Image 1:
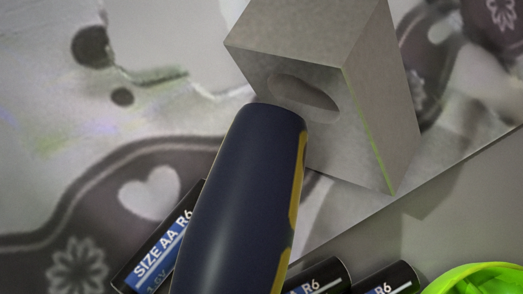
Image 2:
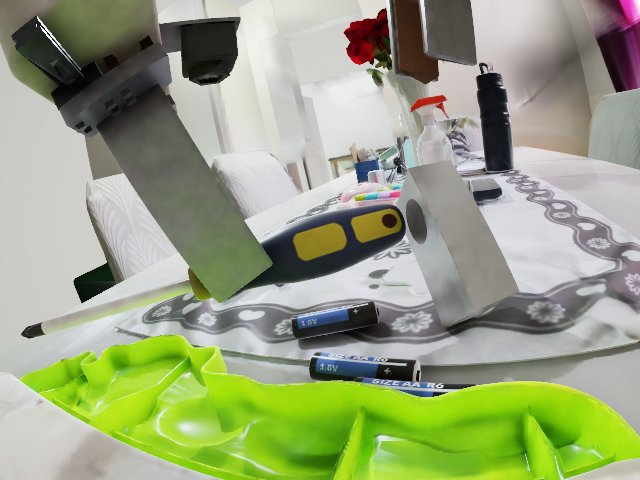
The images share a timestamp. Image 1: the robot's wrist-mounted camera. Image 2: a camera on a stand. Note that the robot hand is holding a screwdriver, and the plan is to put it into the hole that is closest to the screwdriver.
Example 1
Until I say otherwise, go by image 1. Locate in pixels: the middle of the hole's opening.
(302, 99)
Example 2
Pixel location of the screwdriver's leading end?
(275, 113)
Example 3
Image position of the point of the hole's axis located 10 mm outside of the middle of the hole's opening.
(287, 126)
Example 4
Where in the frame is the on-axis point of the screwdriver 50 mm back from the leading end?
(226, 281)
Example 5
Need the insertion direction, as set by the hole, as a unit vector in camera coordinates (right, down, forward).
[0.48, -0.82, 0.30]
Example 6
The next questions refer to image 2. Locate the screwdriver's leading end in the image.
(396, 222)
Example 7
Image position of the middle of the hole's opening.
(415, 221)
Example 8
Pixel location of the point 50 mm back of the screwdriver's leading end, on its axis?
(311, 248)
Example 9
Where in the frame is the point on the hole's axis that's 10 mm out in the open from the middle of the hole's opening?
(399, 226)
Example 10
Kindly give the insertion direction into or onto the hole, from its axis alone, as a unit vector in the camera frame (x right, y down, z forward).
[0.96, -0.25, 0.09]
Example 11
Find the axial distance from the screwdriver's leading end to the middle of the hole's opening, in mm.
9.0 mm
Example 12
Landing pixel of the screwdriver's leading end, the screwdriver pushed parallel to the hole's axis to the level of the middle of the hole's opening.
(411, 218)
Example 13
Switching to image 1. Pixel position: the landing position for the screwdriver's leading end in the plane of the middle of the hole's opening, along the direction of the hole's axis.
(289, 89)
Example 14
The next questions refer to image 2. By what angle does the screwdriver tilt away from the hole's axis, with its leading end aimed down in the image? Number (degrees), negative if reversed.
-2
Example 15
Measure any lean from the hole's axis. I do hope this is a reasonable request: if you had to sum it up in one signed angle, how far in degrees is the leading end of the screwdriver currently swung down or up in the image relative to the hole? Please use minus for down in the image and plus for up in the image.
+2°
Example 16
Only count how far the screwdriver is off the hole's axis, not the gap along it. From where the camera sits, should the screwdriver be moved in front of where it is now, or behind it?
in front
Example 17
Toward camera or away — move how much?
4.7 mm toward the camera.
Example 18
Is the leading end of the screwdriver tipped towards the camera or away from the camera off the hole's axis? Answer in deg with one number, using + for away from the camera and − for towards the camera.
13
